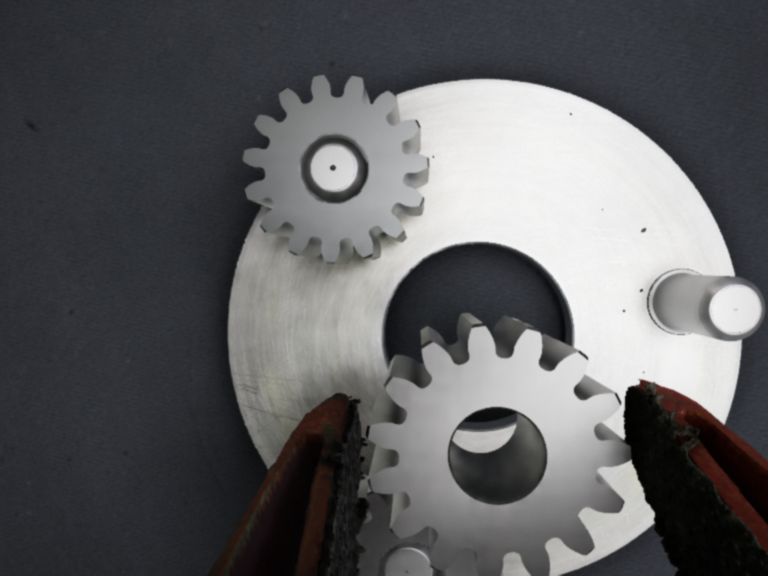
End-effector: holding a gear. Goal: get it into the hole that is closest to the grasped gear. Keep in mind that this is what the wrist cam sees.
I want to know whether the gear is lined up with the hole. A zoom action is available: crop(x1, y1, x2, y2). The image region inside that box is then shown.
crop(290, 106, 760, 576)
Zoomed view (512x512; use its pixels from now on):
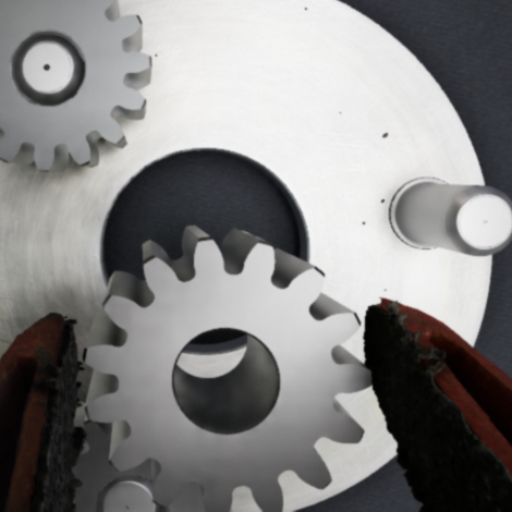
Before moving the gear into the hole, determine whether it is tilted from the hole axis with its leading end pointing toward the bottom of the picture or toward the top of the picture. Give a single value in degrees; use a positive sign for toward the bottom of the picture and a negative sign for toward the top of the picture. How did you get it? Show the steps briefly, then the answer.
Leading end at (206, 337)
20 mm back along its center line: (220, 370)
If it were straight, that would be at (220, 372)
The difference has a component of 2.3 px toward the top of the picture
At about 6.38 px/mm, that's 2.3 / 6.38 = 0.4 mm
Its back end leans asin(0.4 / 20) = 1° that way, so its leading end points toward the bottom of the picture
Answer: 1
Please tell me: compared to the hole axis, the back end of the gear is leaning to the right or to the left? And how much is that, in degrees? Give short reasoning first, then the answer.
Leading end at (206, 337)
20 mm back along its center line: (220, 370)
If it were straight, that would be at (220, 372)
The difference has a component of 0.8 px to the right
At about 6.54 px/mm, that's 0.8 / 6.54 = 0.1 mm
Its back end leans asin(0.1 / 20) = 0° that way
Answer: 0°
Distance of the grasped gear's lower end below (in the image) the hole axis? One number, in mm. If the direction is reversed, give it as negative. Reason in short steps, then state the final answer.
Leading end at (206, 337), hole at (203, 252)
Gap along the axis ≈ 36.7 mm
Pushed straight in, it lands at (190, 297)
Its miss has a component of 45.5 px toward the bottom of the picture
Scale that way ≈ 4.02 px/mm
Offset = 45.5 / 4.02 = 11.3 mm
Answer: 11.3
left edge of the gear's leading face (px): (93, 335)
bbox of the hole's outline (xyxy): [102, 150, 307, 352]
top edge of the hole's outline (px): (204, 148)
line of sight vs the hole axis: 9°
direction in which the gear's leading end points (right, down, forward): [0.06, -0.02, 1.00]
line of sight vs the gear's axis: 15°
